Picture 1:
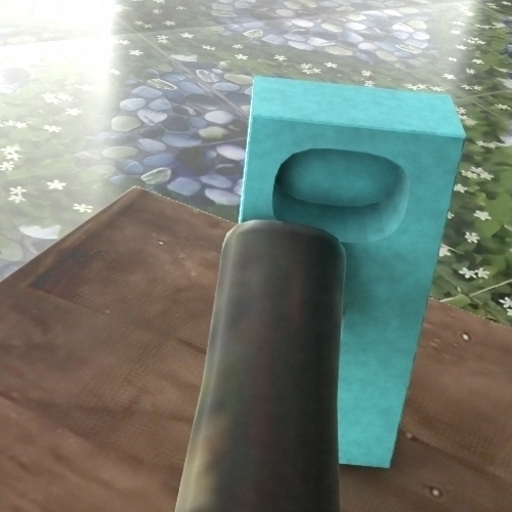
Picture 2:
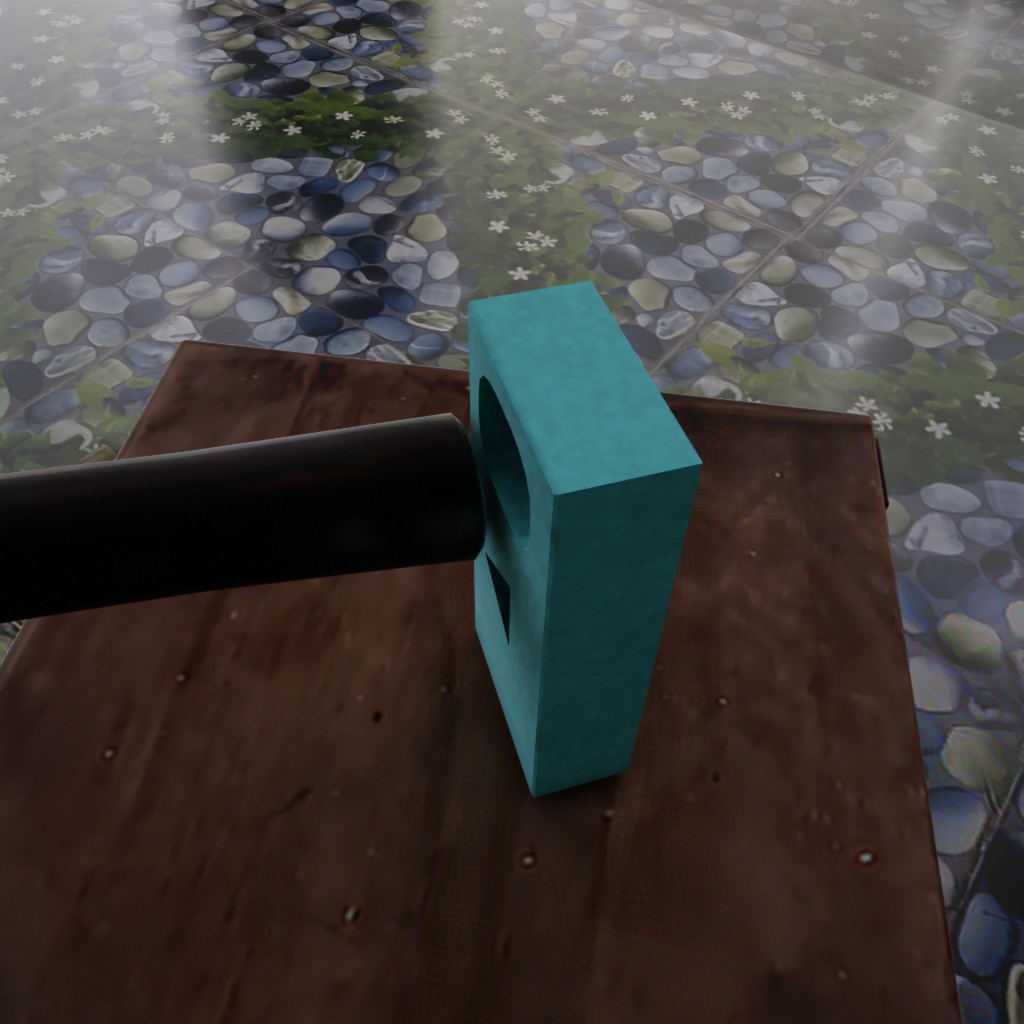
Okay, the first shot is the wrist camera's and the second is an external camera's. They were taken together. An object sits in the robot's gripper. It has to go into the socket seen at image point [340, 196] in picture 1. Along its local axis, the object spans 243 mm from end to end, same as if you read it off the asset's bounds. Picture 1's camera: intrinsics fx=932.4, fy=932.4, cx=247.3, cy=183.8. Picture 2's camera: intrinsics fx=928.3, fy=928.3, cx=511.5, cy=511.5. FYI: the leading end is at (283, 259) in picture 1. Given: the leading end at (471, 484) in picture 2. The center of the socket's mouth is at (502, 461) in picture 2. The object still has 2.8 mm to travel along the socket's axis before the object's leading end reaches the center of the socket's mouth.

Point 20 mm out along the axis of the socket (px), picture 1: (345, 243)
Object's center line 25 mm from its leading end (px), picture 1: (277, 318)
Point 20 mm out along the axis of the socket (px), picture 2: (389, 485)
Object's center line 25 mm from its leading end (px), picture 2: (342, 501)
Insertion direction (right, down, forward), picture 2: [0.96, -0.21, 0.20]
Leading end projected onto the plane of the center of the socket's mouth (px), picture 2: (485, 481)
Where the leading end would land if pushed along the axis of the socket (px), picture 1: (283, 252)
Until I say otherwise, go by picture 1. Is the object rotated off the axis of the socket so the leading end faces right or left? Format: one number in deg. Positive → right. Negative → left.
3
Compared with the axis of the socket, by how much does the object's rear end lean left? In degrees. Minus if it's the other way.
3
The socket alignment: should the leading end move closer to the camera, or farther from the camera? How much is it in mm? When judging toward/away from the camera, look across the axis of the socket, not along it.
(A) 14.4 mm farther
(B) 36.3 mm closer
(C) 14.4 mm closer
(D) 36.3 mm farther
C
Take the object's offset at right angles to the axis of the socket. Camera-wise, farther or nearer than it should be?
Farther
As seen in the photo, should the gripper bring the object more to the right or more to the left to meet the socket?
It should bring it more to the right.
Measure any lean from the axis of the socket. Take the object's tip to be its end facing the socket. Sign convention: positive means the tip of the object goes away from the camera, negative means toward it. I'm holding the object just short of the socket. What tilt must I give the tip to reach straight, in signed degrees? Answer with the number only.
-3
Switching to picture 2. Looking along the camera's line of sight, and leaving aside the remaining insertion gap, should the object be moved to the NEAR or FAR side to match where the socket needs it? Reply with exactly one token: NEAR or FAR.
NEAR
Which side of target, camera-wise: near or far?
Far.
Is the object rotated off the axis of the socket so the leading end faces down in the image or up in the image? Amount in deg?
4° down
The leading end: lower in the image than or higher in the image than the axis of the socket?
Lower
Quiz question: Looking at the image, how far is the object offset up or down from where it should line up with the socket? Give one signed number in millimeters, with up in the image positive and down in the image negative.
-2.9 mm
